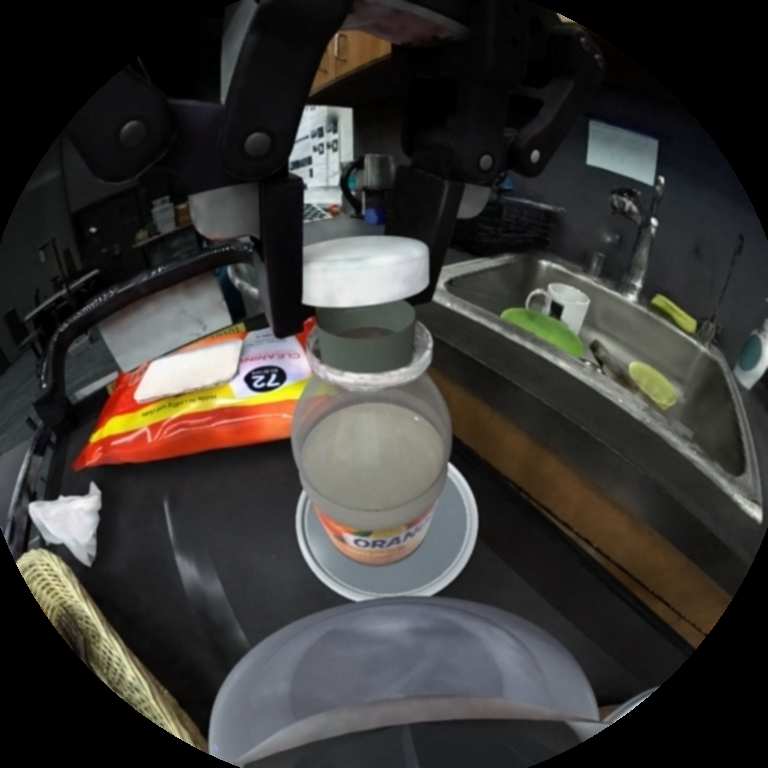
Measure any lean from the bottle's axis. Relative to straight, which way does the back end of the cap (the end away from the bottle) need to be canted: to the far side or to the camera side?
Camera side

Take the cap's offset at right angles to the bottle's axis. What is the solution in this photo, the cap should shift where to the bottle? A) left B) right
B

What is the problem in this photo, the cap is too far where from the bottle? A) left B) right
A

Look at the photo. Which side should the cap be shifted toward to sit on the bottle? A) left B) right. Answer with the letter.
B

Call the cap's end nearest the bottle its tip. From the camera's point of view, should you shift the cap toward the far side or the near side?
The near side

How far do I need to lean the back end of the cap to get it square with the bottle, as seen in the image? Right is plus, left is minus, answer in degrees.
2°

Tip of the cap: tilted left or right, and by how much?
Right by 2°

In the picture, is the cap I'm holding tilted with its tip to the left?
No
